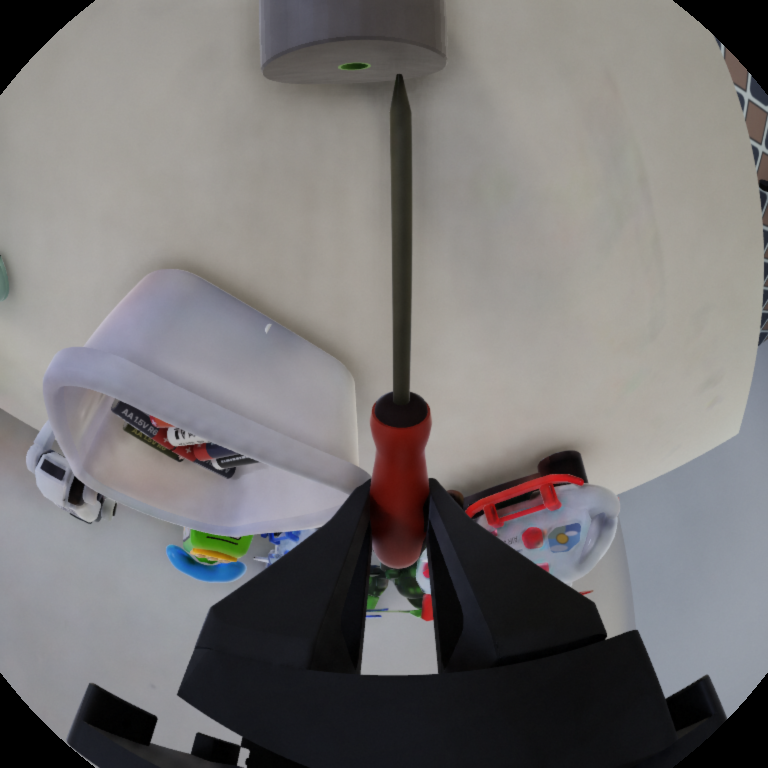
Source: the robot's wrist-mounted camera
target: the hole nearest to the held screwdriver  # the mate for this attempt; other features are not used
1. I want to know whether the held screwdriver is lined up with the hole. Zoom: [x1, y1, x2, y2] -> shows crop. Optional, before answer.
[340, 40, 540, 240]
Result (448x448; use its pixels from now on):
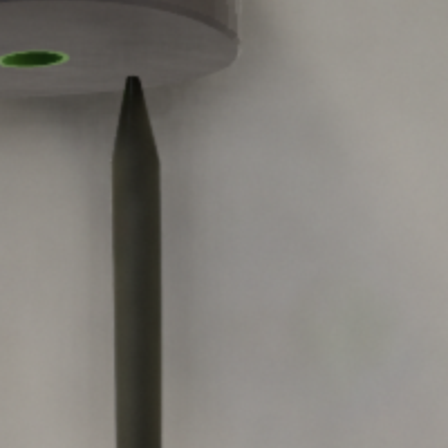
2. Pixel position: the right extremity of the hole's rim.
[63, 57]
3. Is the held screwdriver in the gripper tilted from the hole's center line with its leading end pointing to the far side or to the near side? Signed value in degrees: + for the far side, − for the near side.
5.7
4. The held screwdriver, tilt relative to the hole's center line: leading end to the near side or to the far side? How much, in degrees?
far side, 5.7°
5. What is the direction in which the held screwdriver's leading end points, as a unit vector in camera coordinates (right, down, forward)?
[-0.02, -0.83, -0.56]
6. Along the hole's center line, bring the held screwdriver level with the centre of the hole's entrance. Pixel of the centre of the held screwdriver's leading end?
[132, 49]
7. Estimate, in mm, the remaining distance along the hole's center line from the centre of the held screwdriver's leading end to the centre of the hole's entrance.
3 mm
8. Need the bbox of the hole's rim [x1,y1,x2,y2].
[1, 52, 62, 66]
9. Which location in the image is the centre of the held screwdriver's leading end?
[133, 77]
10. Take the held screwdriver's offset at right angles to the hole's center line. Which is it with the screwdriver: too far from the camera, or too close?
Too close to the camera, 2 mm.
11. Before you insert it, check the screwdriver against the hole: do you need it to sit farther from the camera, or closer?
Farther
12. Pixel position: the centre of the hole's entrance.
[32, 59]
